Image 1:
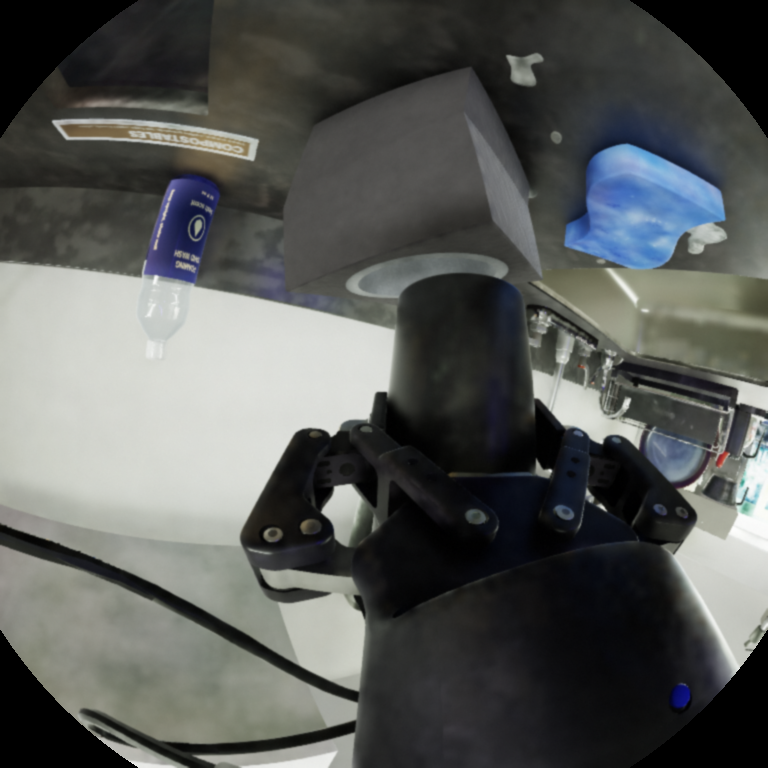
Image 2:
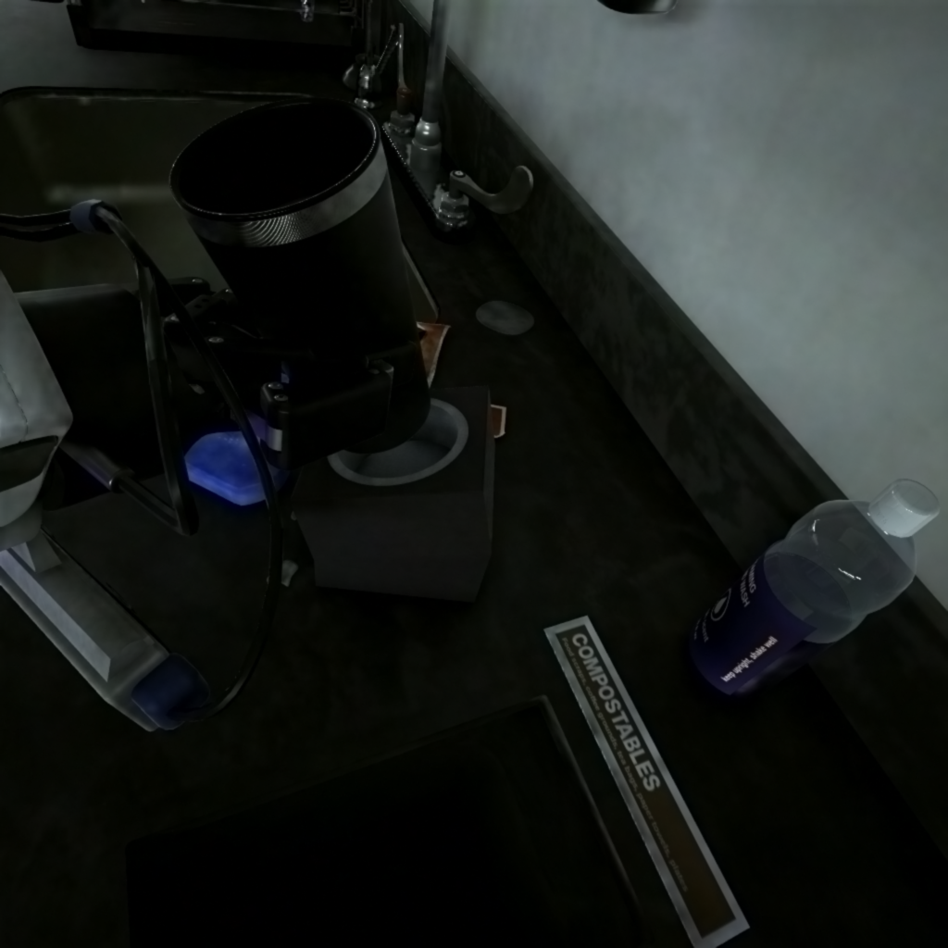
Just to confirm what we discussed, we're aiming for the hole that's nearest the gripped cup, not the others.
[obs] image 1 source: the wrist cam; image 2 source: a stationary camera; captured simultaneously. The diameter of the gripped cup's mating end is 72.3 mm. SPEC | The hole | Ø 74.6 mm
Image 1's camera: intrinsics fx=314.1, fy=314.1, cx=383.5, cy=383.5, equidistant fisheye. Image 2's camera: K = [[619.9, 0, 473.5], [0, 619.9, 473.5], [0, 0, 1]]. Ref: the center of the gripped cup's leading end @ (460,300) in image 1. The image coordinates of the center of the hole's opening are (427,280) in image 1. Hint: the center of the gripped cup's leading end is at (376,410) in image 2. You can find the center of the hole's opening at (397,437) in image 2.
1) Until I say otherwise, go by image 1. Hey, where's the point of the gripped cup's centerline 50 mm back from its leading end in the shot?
(461,390)

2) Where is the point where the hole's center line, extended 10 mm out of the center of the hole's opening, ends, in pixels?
(429,298)

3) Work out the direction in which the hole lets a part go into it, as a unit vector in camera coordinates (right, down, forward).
[-0.10, -0.99, -0.07]

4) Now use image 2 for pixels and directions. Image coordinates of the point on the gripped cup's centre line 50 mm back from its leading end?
(353,353)

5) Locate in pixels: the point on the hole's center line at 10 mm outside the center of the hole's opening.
(394,424)

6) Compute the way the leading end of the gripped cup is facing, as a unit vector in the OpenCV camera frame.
[0.12, 0.55, 0.82]

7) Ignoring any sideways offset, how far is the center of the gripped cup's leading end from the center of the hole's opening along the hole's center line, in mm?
11.8 mm

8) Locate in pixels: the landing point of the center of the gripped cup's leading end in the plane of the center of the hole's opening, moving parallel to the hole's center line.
(380,426)

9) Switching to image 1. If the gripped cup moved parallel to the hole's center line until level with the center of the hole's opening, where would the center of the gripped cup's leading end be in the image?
(458,279)

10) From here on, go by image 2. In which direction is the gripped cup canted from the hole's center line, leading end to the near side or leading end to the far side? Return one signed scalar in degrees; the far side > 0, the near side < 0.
14

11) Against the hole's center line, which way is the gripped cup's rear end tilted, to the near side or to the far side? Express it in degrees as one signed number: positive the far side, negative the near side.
-14

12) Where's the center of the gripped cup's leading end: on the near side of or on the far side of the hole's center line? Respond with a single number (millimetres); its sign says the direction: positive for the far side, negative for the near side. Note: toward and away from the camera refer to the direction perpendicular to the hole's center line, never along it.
15.7

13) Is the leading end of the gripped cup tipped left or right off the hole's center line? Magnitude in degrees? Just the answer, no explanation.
Right, 5°

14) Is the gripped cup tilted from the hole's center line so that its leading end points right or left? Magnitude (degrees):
Right, 5°
